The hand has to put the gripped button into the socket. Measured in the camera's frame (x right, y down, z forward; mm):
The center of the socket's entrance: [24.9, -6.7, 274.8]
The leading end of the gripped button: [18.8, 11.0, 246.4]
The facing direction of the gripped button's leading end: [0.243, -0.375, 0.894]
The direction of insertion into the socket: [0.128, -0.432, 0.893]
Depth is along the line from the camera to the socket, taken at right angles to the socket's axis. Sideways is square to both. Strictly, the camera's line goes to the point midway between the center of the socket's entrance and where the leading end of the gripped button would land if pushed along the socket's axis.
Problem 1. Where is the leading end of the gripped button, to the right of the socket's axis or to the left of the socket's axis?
Left
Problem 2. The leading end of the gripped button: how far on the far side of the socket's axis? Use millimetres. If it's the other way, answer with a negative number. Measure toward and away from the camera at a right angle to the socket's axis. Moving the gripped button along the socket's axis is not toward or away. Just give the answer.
+4
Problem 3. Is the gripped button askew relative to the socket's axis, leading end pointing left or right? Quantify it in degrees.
7° right
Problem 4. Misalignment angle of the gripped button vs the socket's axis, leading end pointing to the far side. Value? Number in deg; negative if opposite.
+3
